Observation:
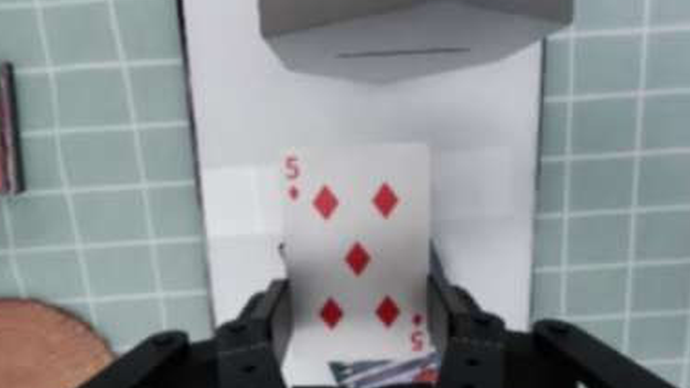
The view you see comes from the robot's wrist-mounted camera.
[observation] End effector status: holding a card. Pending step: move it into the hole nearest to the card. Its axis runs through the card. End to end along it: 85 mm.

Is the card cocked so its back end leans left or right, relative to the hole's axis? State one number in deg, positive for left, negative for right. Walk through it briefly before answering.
Leading end at (353, 144)
50 mm back along its center line: (357, 276)
If it were straight, that would be at (359, 277)
The difference has a component of 2.1 px left
At about 2.61 px/mm, that's 2.1 / 2.61 = 0.8 mm
Its back end leans asin(0.8 / 50) = 1° that way, so its leading end points right
Answer: 1
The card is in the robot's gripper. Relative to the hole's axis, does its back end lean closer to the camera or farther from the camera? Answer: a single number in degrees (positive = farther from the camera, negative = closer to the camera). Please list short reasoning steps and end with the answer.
Leading end at (353, 144)
50 mm back along its center line: (357, 276)
If it were straight, that would be at (359, 277)
The difference has a component of 1.0 px farther from the camera
At about 0.93 px/mm, that's 1.0 / 0.93 = 1.1 mm
Its back end leans asin(1.1 / 50) = 1° that way, so its leading end points closer to the camera
Answer: 1
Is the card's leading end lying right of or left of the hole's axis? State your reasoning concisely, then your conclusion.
Leading end at (353, 144), hole at (404, 52)
Gap along the axis ≈ 34.6 mm
Pushed straight in, it lands at (348, 43)
Its miss has a component of 55.1 px left
Scale that way ≈ 2.72 px/mm
Offset = 55.1 / 2.72 = 20.3 mm
Answer: left
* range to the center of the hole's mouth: 16.4 cm
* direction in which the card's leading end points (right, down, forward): [-0.03, -0.98, -0.18]
